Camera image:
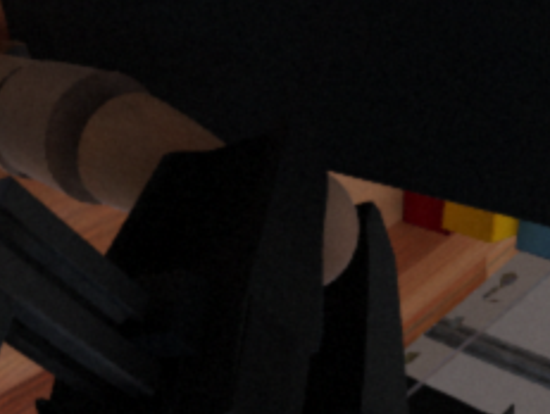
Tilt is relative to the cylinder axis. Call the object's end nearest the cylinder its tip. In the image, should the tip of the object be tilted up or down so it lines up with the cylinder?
down

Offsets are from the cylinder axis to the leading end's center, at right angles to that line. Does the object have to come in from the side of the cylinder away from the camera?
Yes

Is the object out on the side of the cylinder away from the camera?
Yes
